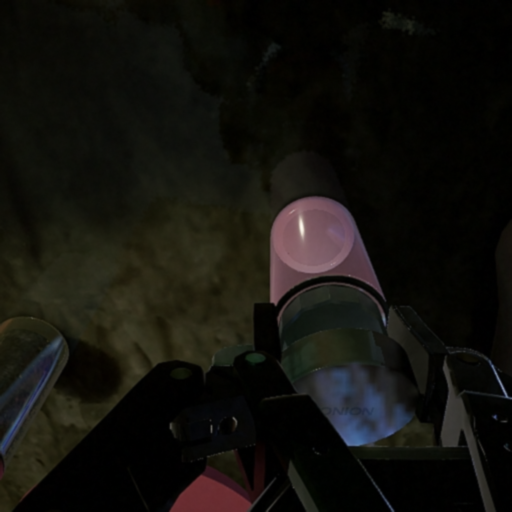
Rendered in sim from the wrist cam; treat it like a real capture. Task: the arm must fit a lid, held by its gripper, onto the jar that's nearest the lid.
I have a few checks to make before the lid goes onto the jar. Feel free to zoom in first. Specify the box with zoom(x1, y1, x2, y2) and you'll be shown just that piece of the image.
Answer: zoom(240, 250, 450, 460)
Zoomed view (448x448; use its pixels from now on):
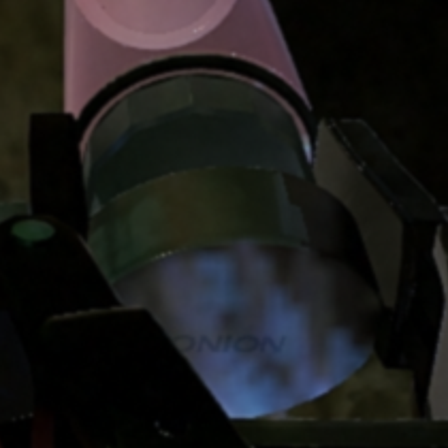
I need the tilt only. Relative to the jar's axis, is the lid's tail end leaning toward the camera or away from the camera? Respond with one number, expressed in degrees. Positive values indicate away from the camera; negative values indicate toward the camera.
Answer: 12
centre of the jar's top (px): [200, 205]
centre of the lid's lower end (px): [211, 265]
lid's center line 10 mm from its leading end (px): [222, 324]
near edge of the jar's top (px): [182, 107]
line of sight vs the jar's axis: 39°
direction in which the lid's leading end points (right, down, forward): [-0.02, -0.63, 0.78]
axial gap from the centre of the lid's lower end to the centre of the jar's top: 14.0 mm
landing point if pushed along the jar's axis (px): [200, 205]
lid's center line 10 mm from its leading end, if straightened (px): [220, 315]
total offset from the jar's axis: 0.2 mm
